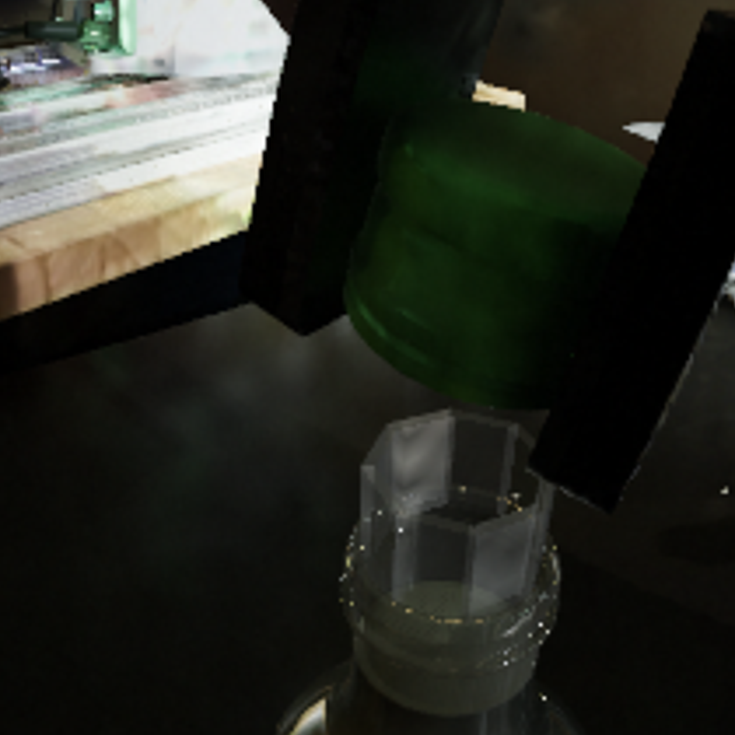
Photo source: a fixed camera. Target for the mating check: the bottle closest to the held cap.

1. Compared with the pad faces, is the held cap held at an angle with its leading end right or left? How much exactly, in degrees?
0 degrees
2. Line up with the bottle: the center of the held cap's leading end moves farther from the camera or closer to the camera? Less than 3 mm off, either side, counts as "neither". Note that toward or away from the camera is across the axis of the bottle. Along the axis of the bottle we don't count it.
neither
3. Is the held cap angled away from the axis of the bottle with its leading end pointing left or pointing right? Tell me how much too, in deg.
12 degrees left
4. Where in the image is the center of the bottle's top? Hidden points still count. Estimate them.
(461, 466)
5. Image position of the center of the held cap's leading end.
(477, 323)
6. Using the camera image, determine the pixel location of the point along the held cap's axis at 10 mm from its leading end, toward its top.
(511, 229)
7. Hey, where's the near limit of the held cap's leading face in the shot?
(468, 405)
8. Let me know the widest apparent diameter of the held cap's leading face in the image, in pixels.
275
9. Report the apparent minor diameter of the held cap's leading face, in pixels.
140
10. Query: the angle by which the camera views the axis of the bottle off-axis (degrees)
50
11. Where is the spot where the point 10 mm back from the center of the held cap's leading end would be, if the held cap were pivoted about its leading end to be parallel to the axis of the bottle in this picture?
(488, 223)
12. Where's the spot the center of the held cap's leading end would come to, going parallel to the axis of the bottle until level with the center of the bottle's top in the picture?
(463, 468)
